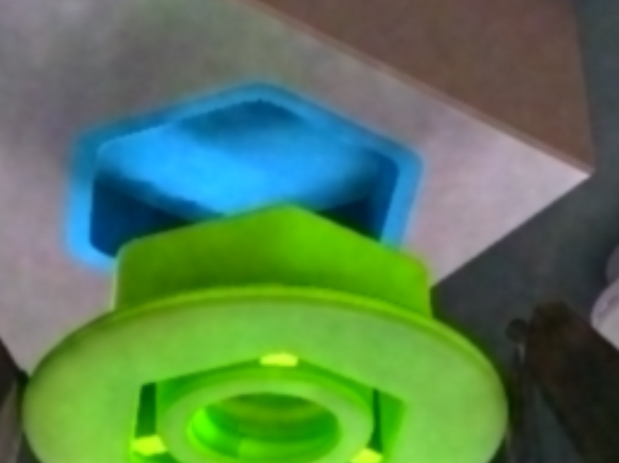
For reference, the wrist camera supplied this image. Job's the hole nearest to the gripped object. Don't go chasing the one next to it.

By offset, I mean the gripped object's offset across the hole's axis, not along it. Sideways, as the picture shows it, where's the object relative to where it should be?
Too far right

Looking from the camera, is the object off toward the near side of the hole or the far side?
Near side
